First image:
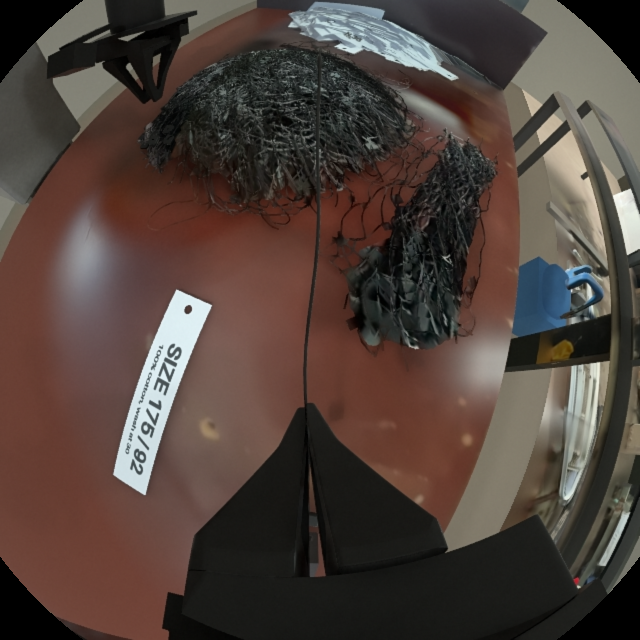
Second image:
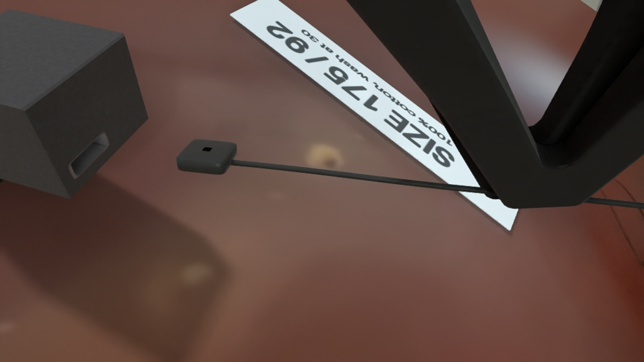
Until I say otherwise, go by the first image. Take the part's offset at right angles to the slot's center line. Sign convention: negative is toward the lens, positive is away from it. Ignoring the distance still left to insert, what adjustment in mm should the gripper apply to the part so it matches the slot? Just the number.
9.5
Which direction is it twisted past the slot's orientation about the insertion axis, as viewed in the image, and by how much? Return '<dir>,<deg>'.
clockwise,15.0
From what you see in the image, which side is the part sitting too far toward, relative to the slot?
The right
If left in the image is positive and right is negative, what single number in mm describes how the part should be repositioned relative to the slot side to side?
+1.8 mm
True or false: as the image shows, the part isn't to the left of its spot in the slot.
True
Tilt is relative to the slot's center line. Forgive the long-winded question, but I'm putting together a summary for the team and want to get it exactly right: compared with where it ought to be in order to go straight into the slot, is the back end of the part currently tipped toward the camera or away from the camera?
Toward
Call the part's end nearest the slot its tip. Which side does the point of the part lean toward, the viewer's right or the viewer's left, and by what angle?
The viewer's right, 7.1°
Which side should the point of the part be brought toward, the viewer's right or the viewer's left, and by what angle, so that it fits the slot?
The viewer's left, 7.1°
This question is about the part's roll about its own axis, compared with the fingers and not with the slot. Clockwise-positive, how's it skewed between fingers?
+17.9°
